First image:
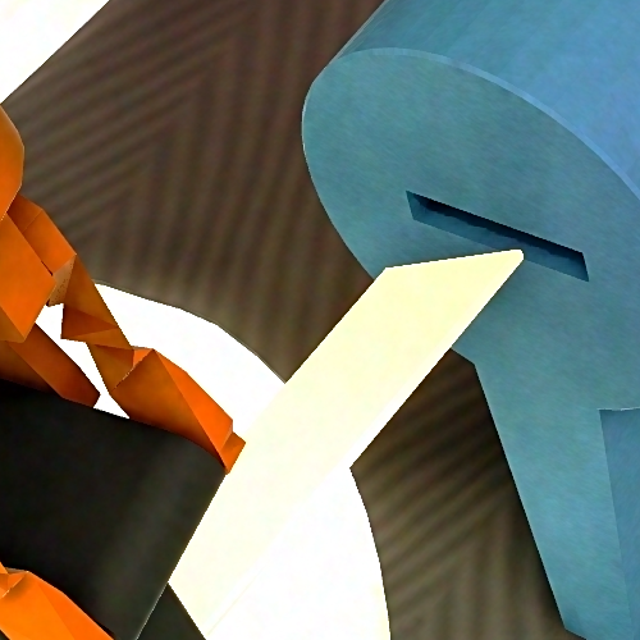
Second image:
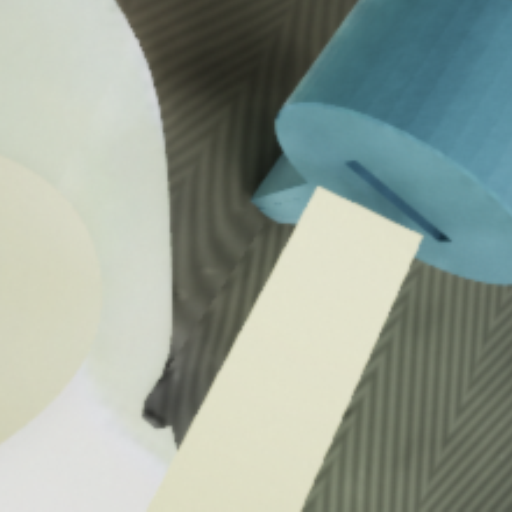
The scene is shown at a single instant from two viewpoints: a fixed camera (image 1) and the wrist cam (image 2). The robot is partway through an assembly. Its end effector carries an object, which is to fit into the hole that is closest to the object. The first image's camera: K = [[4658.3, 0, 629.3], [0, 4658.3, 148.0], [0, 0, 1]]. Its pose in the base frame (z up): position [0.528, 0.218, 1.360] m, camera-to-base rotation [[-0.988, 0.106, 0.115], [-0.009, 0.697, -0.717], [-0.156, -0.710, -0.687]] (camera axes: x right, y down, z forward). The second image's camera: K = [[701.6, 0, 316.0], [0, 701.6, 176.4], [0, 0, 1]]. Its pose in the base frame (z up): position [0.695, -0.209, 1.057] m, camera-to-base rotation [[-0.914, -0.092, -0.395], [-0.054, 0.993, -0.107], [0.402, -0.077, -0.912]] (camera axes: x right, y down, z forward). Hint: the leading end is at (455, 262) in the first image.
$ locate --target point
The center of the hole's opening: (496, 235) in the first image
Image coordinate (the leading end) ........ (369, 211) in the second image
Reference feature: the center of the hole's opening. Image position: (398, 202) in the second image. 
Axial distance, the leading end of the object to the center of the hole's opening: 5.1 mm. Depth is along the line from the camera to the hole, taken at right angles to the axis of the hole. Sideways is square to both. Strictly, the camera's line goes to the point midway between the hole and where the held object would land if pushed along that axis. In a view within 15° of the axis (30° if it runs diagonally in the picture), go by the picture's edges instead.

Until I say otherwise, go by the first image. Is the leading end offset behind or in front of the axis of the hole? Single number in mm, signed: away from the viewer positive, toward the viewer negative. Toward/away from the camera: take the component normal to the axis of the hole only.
4
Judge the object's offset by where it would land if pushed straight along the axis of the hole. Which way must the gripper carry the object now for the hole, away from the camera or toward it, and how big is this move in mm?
Toward the camera, 4 mm.
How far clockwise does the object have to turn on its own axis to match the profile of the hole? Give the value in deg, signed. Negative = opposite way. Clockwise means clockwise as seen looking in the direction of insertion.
26
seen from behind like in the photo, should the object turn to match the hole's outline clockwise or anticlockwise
clockwise
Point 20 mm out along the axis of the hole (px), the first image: (413, 335)
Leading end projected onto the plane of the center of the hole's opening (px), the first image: (476, 237)
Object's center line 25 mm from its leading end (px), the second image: (318, 315)
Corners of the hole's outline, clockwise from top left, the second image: (343, 162), (355, 159), (452, 241), (437, 241)
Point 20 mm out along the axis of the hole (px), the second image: (350, 279)
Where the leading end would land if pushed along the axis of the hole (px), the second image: (381, 192)
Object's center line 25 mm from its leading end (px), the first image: (356, 377)
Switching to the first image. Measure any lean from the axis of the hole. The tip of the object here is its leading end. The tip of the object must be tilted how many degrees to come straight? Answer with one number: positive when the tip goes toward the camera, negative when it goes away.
+7°
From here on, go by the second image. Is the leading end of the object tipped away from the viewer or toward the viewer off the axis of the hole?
Away
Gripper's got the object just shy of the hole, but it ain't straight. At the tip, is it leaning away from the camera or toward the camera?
Away
